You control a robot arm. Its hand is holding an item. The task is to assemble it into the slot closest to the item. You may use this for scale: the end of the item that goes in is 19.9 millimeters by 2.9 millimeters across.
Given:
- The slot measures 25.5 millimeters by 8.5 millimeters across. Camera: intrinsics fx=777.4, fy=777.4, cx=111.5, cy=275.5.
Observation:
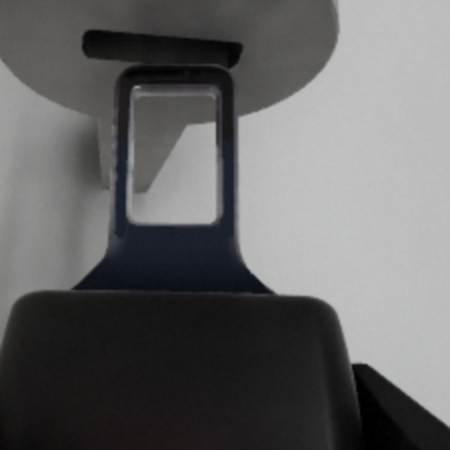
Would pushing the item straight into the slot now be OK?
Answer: Not yet. Tilt the item's back end 3° to the far side, pivoting on its leading end. Turn it 8° clockwise, as seen from its back end. Shift the item 2.5 mm left and 3.4 mm to the near side. Then guide it straight in.
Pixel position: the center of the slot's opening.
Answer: x=161, y=50
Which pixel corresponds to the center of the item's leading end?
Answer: x=176, y=66
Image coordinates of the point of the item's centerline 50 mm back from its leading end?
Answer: x=170, y=367
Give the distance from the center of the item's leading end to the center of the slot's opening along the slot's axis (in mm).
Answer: 0.9 mm
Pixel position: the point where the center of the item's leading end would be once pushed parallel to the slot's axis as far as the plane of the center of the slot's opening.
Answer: x=176, y=62
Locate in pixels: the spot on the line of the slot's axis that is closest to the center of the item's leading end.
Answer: x=161, y=55
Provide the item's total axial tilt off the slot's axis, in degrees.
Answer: 3°
